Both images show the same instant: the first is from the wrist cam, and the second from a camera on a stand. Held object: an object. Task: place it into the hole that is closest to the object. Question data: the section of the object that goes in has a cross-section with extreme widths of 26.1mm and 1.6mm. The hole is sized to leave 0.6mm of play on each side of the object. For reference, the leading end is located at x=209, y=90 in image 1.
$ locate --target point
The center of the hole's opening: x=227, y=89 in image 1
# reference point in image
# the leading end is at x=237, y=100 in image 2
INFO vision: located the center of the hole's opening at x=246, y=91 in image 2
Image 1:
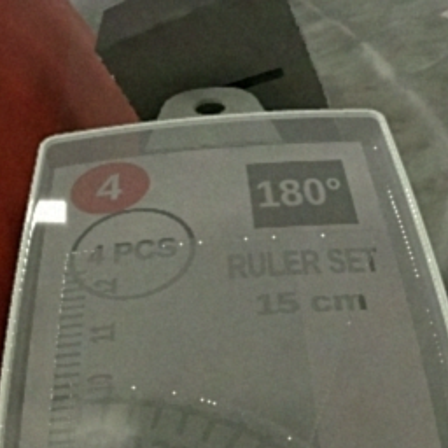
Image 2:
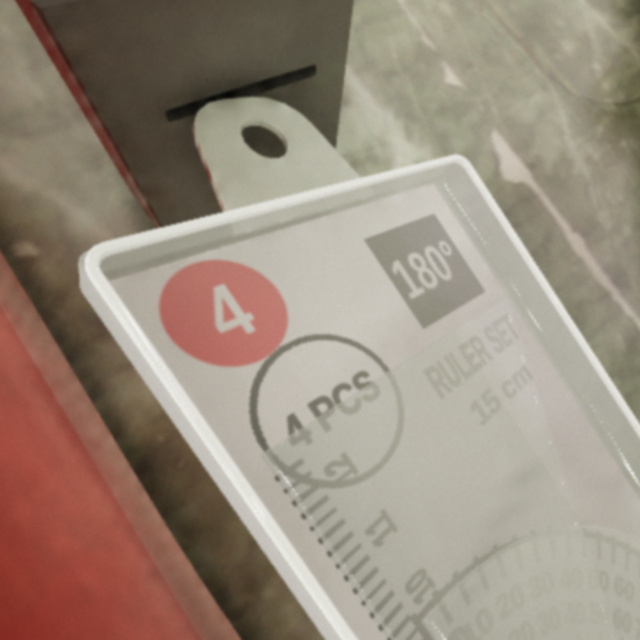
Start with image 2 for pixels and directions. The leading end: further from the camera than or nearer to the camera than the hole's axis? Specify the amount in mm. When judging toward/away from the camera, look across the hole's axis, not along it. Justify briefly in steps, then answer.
Image 2: leading end at x=237, y=100, hole at x=246, y=91
Image 1: leading end at x=209, y=90, hole at x=227, y=89
Let g be the gap along the axis, d the offset away from image 2's camera, and s the offset to the right in image 2
s ≈ -2.0 mm
In image 2 it looks 0.4 mm out along the axis: 0.82 g + 0.58 d + 0.01 s = 0.4
In image 1 it looks -4.1 mm across the axis (right is positive): 0.58 d + 0.81 s = -4.1
Solving: g = 3.5 mm, d = -4.3 mm
Answer: 4.3 mm nearer
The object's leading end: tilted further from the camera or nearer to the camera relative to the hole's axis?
Nearer
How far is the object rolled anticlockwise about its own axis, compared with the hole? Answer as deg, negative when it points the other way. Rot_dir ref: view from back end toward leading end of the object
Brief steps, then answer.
Across its leading end, its midline runs from x=194, y=103 to x=275, y=97
Matched to the hole, that would run from x=194, y=113 to x=277, y=87
So it's rolled about 18° clockwise
Answer: -18
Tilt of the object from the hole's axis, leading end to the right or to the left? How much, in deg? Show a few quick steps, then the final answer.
Leading end at x=237, y=100
50 mm back along its center line: x=405, y=353
If it were straight, that would be at x=409, y=350
The difference has a component of 5.1 px to the left
At about 6.03 px/mm, that's 5.1 / 6.03 = 0.8 mm
Its back end leans asin(0.8 / 50) = 1° that way, so its leading end points to the right
Answer: 1° right
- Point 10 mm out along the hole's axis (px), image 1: x=229, y=111
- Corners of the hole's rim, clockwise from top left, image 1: x=171, y=104, x=281, y=66, x=285, y=76, x=176, y=113
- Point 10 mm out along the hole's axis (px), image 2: x=278, y=139
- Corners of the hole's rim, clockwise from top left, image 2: x=164, y=110, x=316, y=63, x=315, y=75, x=168, y=122
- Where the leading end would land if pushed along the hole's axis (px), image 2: x=225, y=82
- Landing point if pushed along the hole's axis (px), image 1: x=208, y=83
